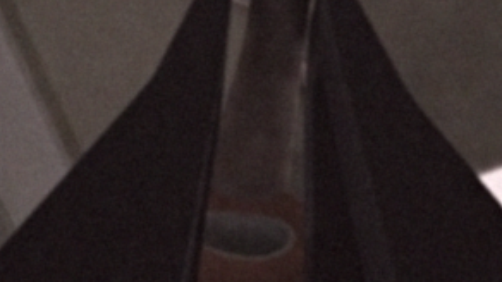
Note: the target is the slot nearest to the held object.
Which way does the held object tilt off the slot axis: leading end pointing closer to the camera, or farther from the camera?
farther

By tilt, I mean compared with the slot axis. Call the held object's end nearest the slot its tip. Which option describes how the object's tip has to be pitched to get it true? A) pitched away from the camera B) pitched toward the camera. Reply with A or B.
B

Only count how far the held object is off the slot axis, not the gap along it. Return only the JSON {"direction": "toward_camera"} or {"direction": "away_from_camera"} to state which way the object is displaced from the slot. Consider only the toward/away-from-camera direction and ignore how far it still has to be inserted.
{"direction": "away_from_camera"}

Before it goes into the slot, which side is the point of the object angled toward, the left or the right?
It's angled toward the left.

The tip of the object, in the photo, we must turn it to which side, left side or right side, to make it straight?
right
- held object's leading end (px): [243, 197]
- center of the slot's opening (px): [240, 234]
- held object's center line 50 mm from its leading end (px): [262, 47]
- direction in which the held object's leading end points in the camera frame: [-0.05, 0.65, 0.76]
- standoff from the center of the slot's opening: 5 mm
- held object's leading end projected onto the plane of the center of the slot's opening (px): [244, 210]
